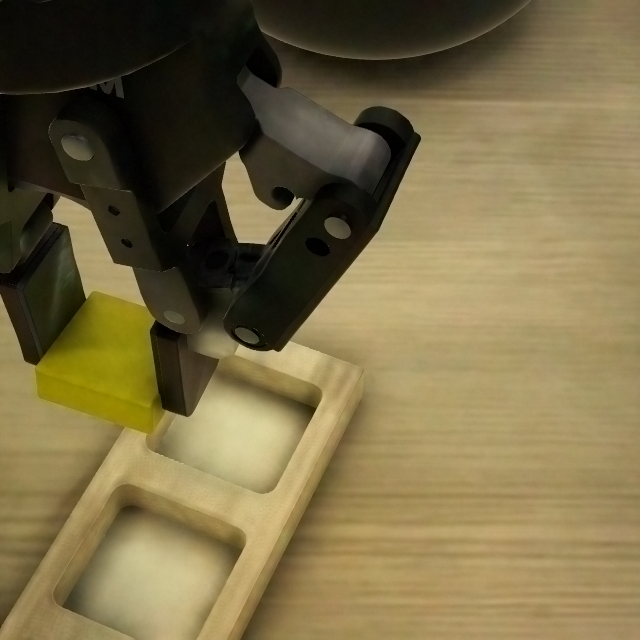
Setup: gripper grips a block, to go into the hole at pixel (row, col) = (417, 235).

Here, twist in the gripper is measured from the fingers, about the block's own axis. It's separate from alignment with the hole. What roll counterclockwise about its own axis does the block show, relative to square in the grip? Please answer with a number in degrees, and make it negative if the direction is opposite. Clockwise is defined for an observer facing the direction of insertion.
2
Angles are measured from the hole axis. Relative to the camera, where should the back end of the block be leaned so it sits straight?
Toward the camera
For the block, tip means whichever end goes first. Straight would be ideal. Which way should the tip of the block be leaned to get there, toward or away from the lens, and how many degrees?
Away from the lens, 9°
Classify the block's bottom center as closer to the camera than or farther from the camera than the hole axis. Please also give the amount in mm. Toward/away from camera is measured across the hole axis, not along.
Closer, 8 mm
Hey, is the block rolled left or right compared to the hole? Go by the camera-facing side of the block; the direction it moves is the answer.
Right
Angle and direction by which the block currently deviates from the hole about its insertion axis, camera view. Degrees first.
3° counterclockwise
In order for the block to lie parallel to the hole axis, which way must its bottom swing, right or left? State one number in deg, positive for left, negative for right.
-5
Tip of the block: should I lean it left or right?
Right.
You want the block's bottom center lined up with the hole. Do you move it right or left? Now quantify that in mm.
Right, 29 mm
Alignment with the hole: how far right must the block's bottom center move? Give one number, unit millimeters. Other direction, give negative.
29
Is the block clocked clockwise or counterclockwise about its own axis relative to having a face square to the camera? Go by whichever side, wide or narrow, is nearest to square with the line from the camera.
Clockwise
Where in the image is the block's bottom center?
[121, 375]
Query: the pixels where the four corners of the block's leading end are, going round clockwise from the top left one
[94, 318], [203, 353], [151, 437], [35, 398]
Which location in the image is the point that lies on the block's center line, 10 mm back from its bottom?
[120, 347]
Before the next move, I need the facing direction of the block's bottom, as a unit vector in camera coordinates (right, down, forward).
[-0.09, 0.73, 0.68]
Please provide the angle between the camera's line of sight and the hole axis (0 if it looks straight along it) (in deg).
33°
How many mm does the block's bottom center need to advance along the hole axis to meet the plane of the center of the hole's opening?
37 mm
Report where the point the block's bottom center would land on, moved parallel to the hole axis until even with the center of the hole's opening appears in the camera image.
[135, 452]
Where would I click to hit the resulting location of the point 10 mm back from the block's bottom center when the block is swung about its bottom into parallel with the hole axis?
[117, 352]
